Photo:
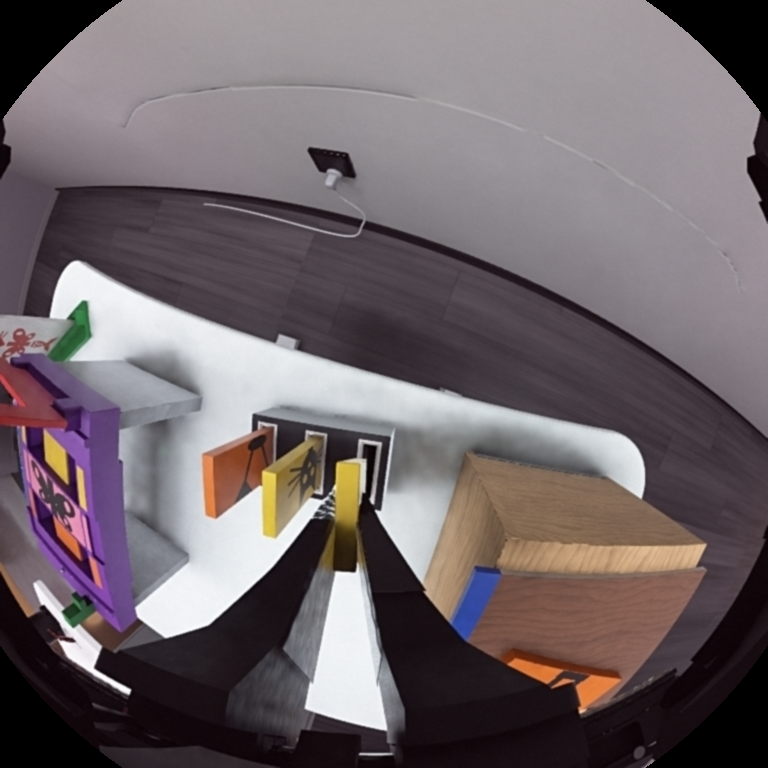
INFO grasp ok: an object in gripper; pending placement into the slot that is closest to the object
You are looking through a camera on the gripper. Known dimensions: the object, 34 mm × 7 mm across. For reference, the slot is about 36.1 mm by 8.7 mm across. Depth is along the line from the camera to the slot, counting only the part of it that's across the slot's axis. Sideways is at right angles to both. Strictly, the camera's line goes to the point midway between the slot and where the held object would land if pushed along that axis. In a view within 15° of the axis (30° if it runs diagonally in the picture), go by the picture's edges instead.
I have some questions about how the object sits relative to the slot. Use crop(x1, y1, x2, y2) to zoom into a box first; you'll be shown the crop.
crop(180, 440, 440, 700)
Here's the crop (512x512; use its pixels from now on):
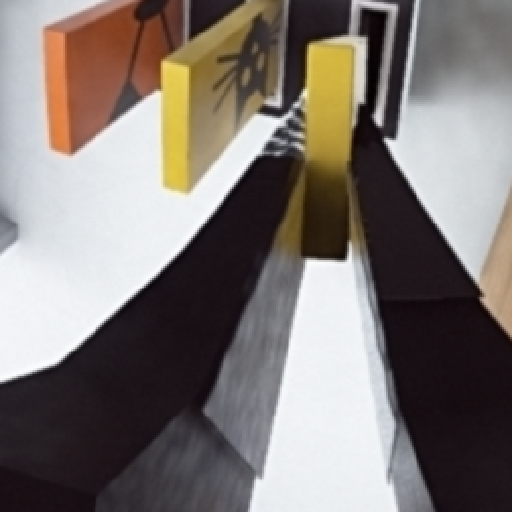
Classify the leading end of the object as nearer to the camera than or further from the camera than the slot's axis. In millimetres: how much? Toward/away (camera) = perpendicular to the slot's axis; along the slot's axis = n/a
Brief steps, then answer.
Leading end at (352, 94), slot at (367, 64)
Gap along the axis ≈ 15.5 mm
Pushed straight in, it lands at (362, 75)
Its miss has a component of 12.6 px further from the camera
Scale that way ≈ 2.91 px/mm
Offset = 12.6 / 2.91 = 4.3 mm
So: Further, 4.3 mm
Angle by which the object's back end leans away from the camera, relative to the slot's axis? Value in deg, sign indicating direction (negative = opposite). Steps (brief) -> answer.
If it were straight, the object would be seen about 25° from end-on
It's seen about 6° from end-on
Its back end leans 25 - 6 = 19° nearer to the camera, so its leading end points further from the camera
So: -19
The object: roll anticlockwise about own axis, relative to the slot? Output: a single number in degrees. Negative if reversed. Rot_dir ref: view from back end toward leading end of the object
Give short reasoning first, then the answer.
Across its leading end, its midline runs from (341, 93) to (364, 94)
Matched to the slot, that would run from (341, 92) to (364, 96)
So it's rolled about 5° anticlockwise
So: 5
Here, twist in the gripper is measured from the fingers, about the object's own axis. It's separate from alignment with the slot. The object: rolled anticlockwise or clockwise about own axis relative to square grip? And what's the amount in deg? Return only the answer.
Clockwise, 2°
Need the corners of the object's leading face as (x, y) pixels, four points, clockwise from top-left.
(343, 36), (367, 37), (362, 151), (338, 149)
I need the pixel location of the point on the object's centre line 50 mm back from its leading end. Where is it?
(343, 117)
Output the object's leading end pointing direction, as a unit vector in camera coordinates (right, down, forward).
[-0.03, 0.22, 0.98]
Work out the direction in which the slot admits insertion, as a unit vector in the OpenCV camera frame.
[0.11, -0.07, 0.99]
